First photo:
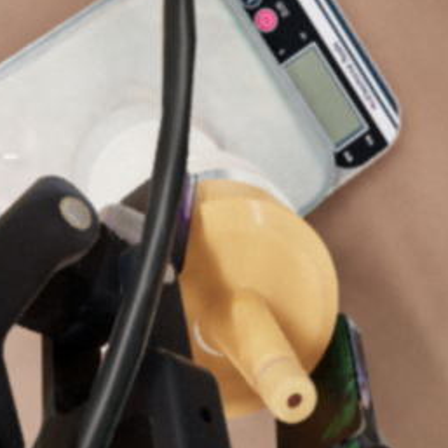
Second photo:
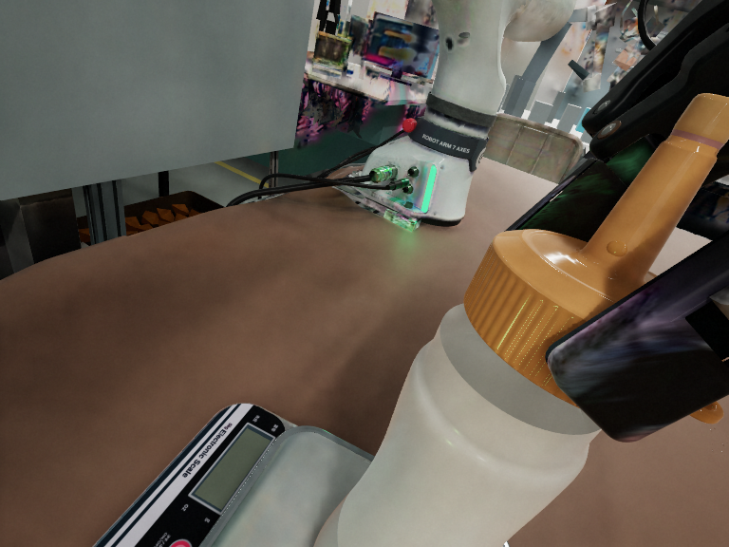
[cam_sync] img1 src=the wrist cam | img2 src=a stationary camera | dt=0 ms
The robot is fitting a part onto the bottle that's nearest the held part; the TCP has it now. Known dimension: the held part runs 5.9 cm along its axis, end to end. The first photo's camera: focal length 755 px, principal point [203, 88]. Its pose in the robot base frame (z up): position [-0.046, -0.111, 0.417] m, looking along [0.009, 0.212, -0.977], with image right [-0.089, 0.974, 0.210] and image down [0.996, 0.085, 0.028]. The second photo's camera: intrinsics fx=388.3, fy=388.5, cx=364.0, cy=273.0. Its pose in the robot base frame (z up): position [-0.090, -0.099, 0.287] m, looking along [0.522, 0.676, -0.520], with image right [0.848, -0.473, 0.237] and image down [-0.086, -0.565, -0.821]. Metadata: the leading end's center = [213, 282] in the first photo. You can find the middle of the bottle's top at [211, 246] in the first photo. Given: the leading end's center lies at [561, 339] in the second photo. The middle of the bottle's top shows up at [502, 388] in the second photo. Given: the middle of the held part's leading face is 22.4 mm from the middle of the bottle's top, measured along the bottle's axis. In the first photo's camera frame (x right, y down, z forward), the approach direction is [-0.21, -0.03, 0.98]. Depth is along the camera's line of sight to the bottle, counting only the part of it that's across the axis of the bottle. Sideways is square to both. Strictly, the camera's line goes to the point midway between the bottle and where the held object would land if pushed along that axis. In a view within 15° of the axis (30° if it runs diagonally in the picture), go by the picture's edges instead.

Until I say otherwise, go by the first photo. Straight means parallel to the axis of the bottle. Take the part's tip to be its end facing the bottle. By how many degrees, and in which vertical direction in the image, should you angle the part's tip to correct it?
4° down

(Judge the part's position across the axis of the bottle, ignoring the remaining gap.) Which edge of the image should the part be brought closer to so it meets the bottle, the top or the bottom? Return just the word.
top

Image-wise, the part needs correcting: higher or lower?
Higher

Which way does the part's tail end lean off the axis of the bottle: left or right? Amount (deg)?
1 deg right
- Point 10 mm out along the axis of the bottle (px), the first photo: [219, 254]
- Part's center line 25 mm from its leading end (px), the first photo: [240, 323]
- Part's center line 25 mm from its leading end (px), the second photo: [617, 255]
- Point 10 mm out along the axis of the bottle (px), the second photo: [517, 364]
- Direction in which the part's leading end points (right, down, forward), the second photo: [-0.29, 0.84, 0.46]
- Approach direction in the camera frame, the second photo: [-0.24, 0.82, 0.52]
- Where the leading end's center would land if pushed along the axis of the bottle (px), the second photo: [522, 396]
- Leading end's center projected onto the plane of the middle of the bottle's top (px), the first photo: [195, 260]

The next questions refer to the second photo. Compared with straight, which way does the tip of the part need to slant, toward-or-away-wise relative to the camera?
Away from the camera

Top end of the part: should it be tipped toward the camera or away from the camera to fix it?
toward
